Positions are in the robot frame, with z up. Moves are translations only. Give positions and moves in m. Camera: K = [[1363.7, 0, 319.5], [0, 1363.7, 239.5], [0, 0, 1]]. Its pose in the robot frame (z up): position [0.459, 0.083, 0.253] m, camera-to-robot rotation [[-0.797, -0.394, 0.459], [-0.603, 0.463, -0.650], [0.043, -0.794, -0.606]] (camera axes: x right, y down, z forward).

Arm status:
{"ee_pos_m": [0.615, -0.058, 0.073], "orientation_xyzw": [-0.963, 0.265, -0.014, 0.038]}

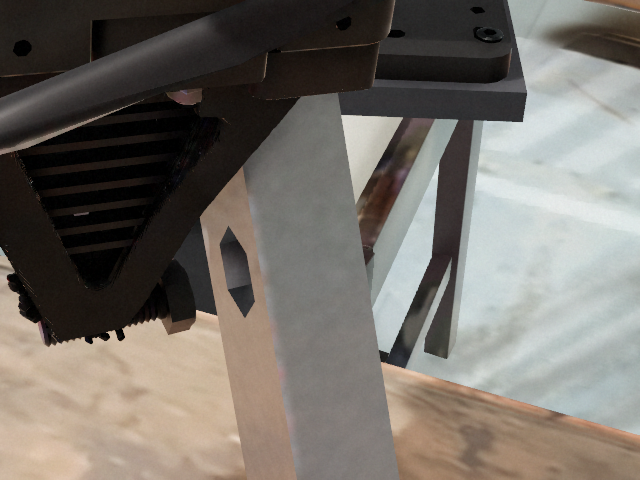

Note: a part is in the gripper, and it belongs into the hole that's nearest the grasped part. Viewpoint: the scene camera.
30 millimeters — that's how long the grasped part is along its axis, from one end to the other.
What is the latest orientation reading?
[-0.963, 0.265, -0.014, 0.038]
